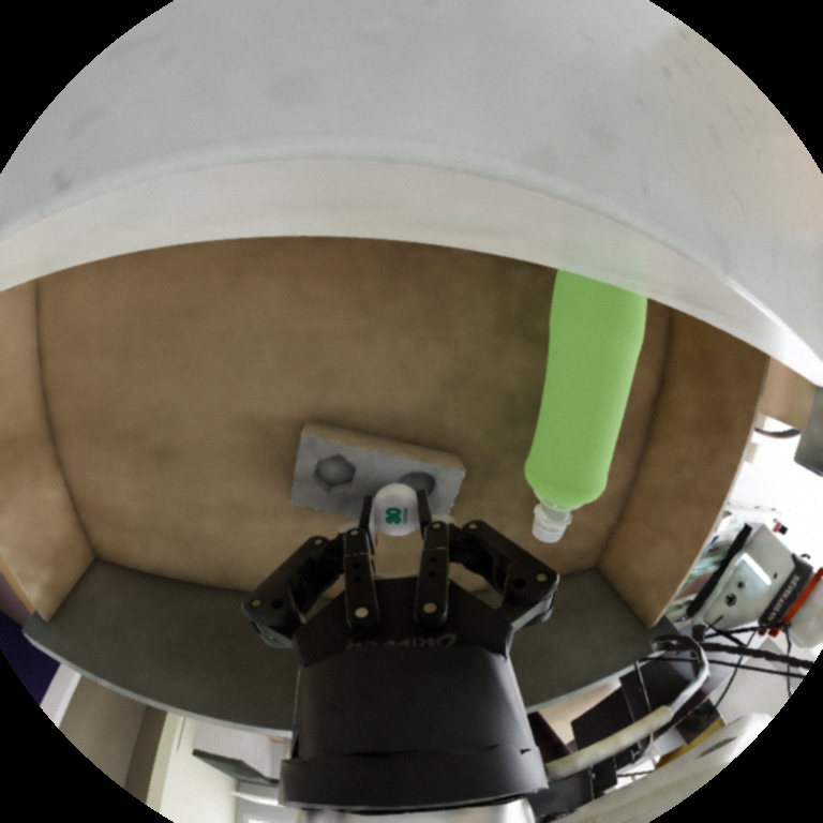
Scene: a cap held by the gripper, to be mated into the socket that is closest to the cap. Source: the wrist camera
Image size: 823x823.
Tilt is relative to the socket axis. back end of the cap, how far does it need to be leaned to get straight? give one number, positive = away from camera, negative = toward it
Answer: +8°
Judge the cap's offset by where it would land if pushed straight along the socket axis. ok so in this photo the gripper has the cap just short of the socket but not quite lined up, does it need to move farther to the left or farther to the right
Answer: farther to the right
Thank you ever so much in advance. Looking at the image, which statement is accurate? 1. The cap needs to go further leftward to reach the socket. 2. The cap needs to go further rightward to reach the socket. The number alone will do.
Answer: 2
